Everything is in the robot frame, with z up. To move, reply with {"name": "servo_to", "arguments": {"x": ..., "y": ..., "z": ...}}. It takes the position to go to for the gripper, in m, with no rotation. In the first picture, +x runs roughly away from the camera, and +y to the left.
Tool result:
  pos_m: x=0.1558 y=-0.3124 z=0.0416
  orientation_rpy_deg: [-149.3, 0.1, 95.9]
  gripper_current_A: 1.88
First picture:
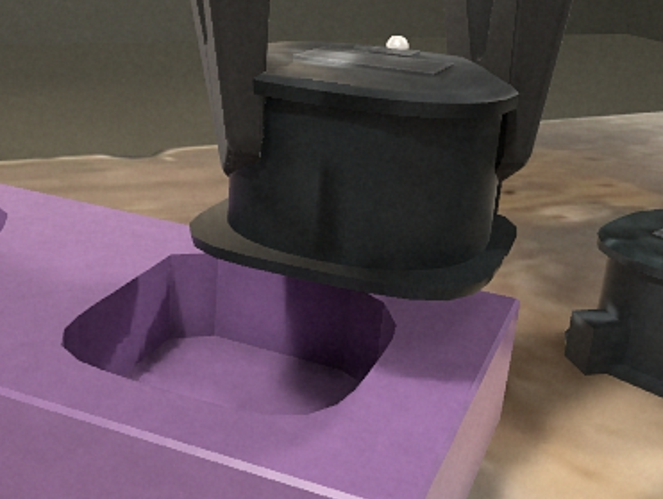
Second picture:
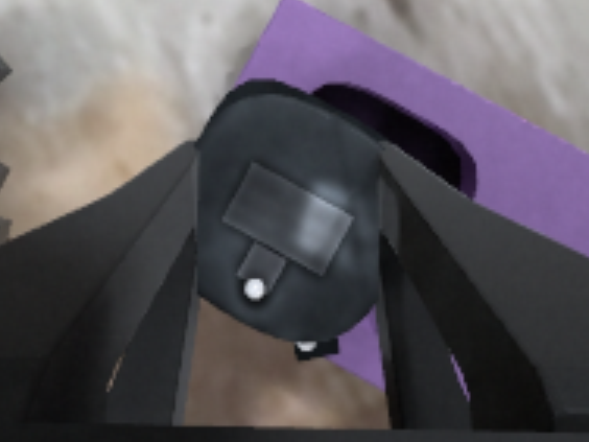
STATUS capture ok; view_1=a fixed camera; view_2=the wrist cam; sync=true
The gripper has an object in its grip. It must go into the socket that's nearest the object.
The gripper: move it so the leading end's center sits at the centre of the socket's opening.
{"name": "servo_to", "arguments": {"x": 0.1549, "y": -0.2983, "z": 0.0287}}
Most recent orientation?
[-149.3, 0.1, 95.9]
